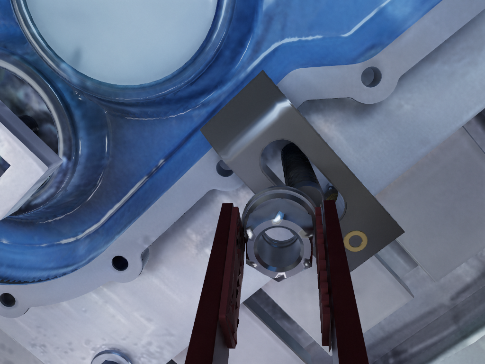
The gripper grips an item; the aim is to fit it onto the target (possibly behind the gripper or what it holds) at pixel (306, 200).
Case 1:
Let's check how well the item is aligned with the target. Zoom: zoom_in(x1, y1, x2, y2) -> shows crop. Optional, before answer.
zoom_in(190, 150, 340, 300)
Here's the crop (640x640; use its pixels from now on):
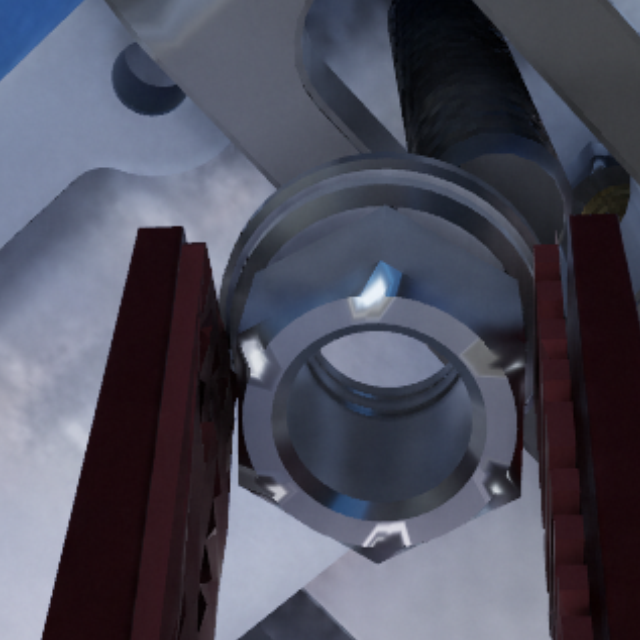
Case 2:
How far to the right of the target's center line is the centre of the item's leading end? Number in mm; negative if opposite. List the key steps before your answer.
Leading end at (387, 313), target at (498, 216)
Gap along the axis ≈ 2.8 mm
Pushed straight on, it lands at (386, 302)
Its miss has a component of 125.8 px left
Scale that way ≈ 10.48 px/mm
Offset = 125.8 / 10.48 = 12.0 mm
So: -12.0
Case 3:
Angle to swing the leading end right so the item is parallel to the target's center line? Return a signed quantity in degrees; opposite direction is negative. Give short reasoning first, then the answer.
Leading end at (387, 313)
20 mm back along its center line: (380, 398)
If it were straight, that would be at (395, 404)
The difference has a component of 13.7 px left
At about 11.92 px/mm, that's 13.7 / 11.92 = 1.1 mm
Its back end leans asin(1.1 / 20) = 3° that way, so its leading end points right
So: -3
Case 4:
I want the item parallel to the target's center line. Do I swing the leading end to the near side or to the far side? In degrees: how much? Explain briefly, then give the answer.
Leading end at (387, 313)
20 mm back along its center line: (380, 398)
If it were straight, that would be at (395, 404)
The difference has a component of 7.9 px to the near side
At about 10.92 px/mm, that's 7.9 / 10.92 = 0.7 mm
Its back end leans asin(0.7 / 20) = 2° that way, so its leading end points to the far side
So: near side, 2°
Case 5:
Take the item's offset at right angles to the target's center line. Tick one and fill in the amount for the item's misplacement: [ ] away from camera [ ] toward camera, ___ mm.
Away from camera, 6.7 mm
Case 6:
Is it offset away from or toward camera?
Away
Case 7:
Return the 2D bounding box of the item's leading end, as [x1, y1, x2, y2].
[221, 152, 556, 466]
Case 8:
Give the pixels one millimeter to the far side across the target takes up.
9.9
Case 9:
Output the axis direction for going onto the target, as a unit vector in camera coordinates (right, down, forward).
[0.06, -0.28, 0.96]
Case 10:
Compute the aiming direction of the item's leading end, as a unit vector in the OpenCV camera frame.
[0.12, -0.26, 0.96]
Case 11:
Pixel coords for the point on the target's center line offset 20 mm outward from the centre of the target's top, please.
(521, 294)
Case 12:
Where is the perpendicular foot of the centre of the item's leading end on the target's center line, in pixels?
(500, 225)
